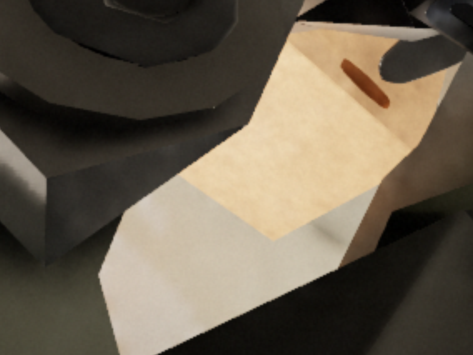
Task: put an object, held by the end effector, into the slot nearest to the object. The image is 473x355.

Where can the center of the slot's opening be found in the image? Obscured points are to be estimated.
(366, 84)

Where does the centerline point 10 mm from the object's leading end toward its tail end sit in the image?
(417, 55)

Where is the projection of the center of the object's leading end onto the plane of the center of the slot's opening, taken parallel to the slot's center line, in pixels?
(367, 85)

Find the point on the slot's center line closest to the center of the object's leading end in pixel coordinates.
(381, 74)
